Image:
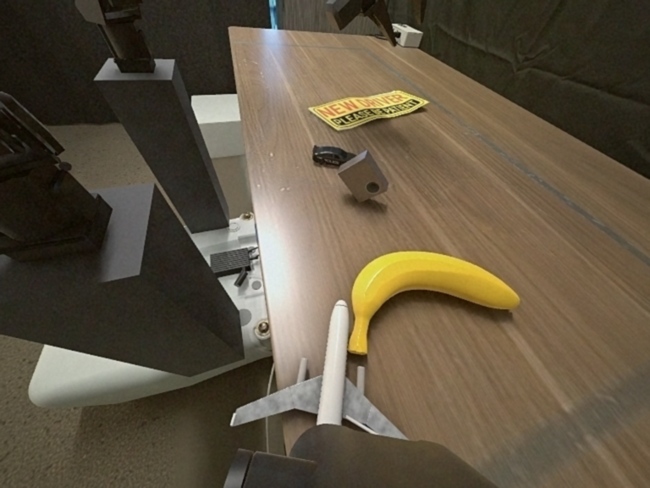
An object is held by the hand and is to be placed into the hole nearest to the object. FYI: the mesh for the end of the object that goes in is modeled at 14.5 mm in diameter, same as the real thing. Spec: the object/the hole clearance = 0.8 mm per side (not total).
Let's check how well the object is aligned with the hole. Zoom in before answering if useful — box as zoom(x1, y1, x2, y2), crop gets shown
zoom(240, 160, 520, 440)
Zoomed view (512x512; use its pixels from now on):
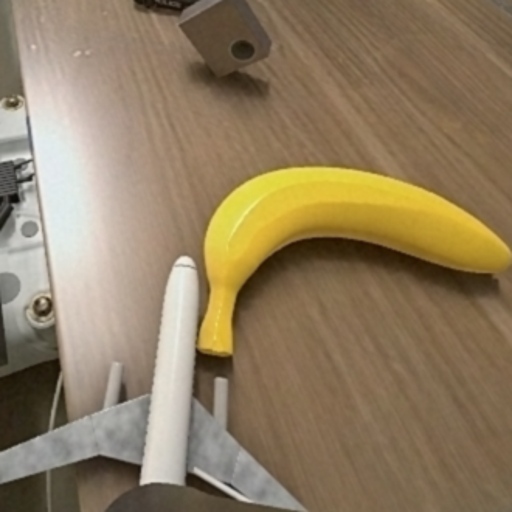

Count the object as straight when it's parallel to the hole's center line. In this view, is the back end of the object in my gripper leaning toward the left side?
No

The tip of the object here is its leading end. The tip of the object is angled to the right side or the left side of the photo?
It is angled to the left side.

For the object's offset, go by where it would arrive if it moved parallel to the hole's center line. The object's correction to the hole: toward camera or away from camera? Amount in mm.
Toward camera, 7 mm.

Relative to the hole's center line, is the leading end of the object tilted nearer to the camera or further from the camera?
Nearer

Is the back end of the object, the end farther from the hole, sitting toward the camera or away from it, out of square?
Away from it

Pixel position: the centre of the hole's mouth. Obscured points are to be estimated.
(242, 50)

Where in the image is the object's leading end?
(186, 256)

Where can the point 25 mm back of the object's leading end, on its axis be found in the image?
(180, 311)

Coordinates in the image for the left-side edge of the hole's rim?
(231, 47)

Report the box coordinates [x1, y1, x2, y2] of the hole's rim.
[230, 40, 254, 60]

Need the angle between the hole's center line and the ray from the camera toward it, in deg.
36 deg

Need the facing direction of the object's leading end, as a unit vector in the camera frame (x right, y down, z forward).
[0.14, -0.82, 0.55]

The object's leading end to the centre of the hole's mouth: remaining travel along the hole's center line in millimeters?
151 mm

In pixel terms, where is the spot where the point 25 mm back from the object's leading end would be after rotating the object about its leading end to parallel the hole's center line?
(171, 308)
